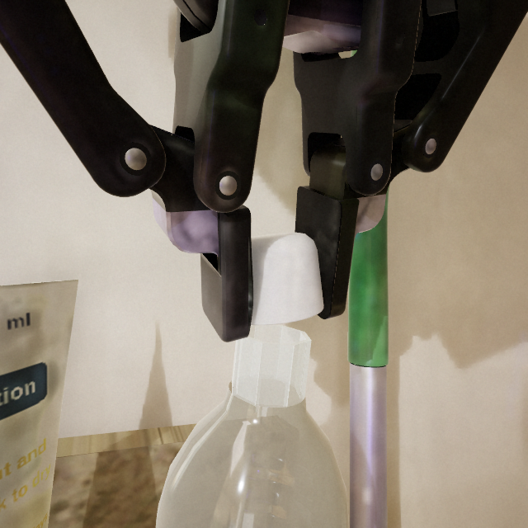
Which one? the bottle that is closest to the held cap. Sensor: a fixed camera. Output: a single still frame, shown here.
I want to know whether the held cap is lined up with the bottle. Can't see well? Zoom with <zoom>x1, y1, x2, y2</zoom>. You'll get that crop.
<zoom>140, 190, 340, 390</zoom>
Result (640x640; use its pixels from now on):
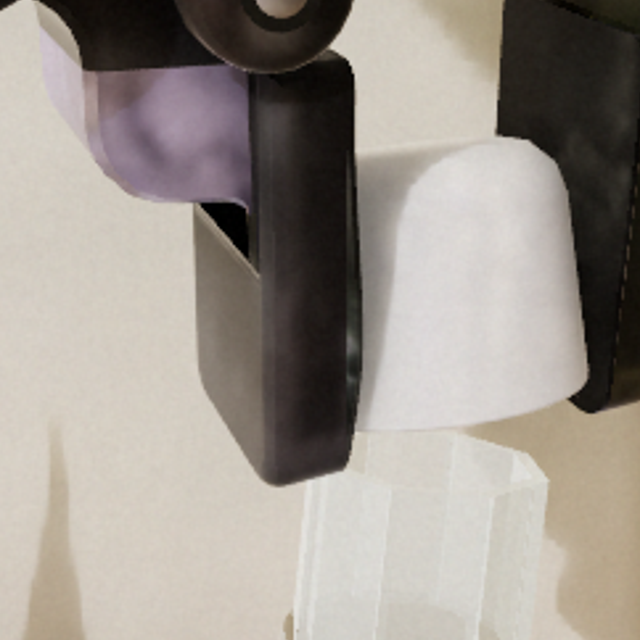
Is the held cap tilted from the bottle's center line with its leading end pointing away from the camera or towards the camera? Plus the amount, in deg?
Away, 3°
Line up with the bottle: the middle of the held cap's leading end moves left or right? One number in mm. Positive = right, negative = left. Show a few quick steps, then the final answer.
Leading end at [436, 389], bottle at [427, 457]
Gap along the axis ≈ 6.5 mm
Pushed straight on, it lands at [428, 456]
Its miss has a component of 1.5 px right
Scale that way ≈ 10.5 px/mm
Offset = 1.5 / 10.5 = 0.1 mm
Answer: -0.1
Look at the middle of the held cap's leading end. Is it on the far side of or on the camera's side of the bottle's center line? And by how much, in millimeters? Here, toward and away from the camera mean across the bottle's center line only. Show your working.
Leading end at [436, 389], bottle at [427, 457]
Gap along the axis ≈ 6.5 mm
Pushed straight on, it lands at [428, 456]
Its miss has a component of 1.9 px away from the camera
Scale that way ≈ 2.78 px/mm
Offset = 1.9 / 2.78 = 0.7 mm
Answer: Far side, 0.7 mm
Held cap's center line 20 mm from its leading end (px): [413, 181]
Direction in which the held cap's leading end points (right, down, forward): [0.11, 0.99, 0.12]
